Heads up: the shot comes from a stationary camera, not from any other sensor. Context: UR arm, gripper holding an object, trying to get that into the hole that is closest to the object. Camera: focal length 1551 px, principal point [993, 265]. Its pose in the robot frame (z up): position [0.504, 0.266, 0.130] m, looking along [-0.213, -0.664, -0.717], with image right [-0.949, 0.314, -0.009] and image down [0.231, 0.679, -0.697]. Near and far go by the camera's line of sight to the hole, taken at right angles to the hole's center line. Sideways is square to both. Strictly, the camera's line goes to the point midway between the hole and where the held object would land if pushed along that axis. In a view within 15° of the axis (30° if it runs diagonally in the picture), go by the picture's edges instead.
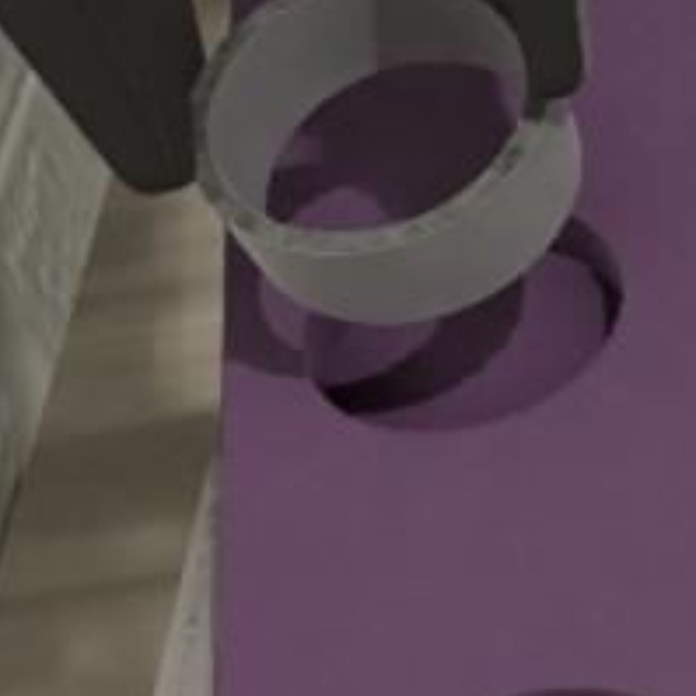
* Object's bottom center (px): [414, 177]
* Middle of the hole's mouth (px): [464, 308]
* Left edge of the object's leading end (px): [247, 240]
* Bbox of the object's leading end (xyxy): [244, 45, 581, 323]
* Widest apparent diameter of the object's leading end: 346 px
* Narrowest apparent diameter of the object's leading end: 266 px
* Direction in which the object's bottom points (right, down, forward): [-0.01, 0.50, 0.87]
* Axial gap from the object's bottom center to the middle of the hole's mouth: 16.1 mm
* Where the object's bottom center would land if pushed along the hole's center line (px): [463, 309]

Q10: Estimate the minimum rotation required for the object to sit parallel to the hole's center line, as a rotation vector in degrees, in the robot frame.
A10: [14, -4, 0]

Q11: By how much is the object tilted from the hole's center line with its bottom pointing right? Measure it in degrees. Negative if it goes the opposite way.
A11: 6

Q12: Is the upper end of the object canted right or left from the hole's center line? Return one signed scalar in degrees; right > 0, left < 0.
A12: -6

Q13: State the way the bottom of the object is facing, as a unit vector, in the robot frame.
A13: [-0.06, -0.24, -0.97]

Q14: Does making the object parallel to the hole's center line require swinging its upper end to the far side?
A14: Yes

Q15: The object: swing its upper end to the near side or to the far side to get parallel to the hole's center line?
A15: Far side

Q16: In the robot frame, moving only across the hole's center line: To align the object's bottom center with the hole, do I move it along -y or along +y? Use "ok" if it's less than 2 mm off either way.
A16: ok
